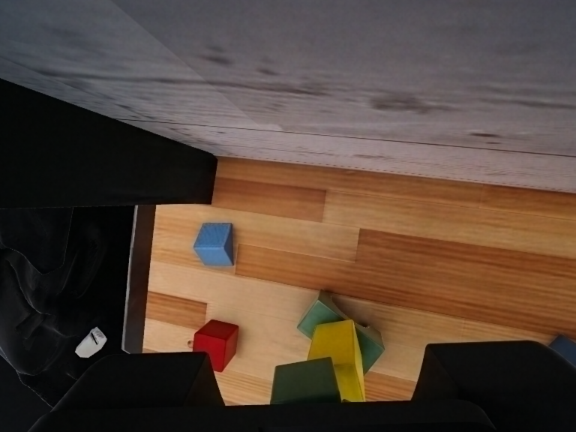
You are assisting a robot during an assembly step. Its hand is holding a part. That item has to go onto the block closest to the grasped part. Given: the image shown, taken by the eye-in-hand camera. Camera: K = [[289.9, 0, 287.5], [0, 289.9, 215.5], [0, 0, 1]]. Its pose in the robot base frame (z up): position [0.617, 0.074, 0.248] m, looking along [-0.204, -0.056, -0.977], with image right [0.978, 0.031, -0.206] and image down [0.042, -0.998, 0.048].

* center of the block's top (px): (334, 391)
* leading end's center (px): (308, 388)
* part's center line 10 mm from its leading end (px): (309, 401)
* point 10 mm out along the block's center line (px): (333, 403)
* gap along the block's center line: 14.4 mm
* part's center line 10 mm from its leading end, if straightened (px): (305, 401)
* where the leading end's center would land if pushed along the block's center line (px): (311, 371)
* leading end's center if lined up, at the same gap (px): (333, 409)

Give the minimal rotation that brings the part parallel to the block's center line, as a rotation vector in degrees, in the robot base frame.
[2, -10, 0]

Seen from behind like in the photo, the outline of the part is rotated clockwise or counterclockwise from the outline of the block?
clockwise

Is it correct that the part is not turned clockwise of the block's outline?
No

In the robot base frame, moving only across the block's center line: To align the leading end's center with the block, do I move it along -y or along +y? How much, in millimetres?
-y, 9.1 mm

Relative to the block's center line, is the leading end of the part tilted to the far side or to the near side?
far side

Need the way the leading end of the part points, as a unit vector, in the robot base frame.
[-0.18, -0.03, -0.98]

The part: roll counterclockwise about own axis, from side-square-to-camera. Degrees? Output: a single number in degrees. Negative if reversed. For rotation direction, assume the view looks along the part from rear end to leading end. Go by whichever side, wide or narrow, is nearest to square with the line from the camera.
7

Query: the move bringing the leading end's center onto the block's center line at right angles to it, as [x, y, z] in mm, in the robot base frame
[12.9, -9.1, 0.0]

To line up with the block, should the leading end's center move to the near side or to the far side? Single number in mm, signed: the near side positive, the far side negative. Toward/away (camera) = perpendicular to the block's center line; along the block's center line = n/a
-7.8

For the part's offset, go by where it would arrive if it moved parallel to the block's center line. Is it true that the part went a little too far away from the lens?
No

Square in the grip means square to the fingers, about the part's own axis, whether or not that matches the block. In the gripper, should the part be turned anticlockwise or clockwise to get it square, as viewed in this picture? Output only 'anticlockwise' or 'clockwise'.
clockwise
